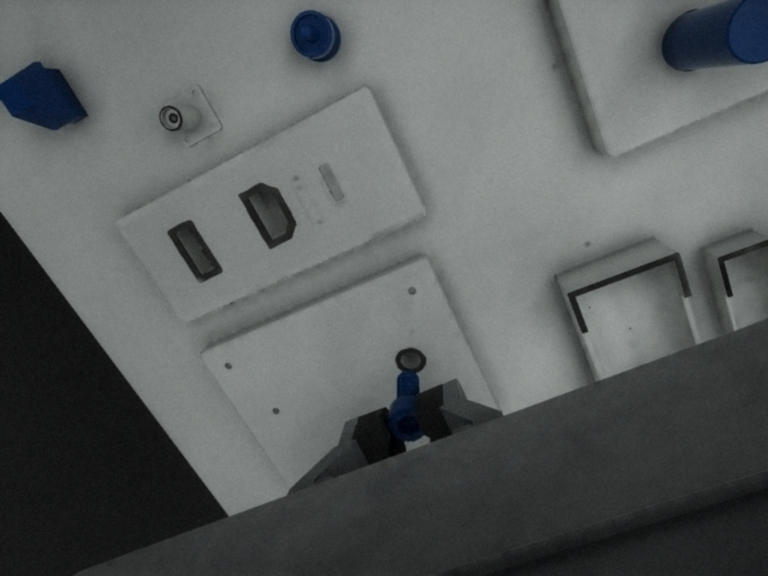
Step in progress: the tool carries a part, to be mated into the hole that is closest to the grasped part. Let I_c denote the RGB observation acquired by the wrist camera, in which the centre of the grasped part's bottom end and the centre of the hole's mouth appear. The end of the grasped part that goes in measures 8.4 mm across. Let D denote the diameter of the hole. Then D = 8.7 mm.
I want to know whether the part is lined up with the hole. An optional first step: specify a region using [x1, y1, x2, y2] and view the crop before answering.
[320, 320, 450, 450]
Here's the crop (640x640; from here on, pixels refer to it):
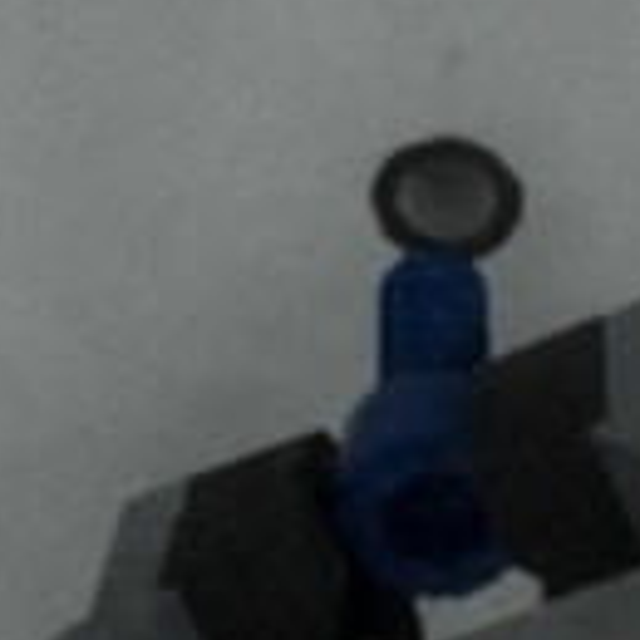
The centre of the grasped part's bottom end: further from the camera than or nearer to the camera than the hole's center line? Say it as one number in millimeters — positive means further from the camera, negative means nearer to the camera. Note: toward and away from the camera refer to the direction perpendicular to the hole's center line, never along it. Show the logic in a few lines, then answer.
Leading end at (432, 293), hole at (446, 201)
Gap along the axis ≈ 22.1 mm
Pushed straight in, it lands at (447, 152)
Its miss has a component of 49.4 px nearer to the camera
Scale that way ≈ 10.16 px/mm
Offset = 49.4 / 10.16 = 4.9 mm
=> -4.9
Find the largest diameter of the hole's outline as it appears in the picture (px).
101 px
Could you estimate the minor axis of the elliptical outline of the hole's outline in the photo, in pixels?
88 px
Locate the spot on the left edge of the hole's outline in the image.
(395, 196)
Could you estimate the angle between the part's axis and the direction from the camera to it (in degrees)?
31 degrees
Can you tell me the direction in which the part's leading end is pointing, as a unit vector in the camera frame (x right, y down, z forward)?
[0.05, -0.34, 0.94]
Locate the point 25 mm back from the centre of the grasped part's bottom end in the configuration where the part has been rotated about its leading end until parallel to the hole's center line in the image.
(412, 497)
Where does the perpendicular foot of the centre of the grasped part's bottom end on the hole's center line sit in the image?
(432, 347)
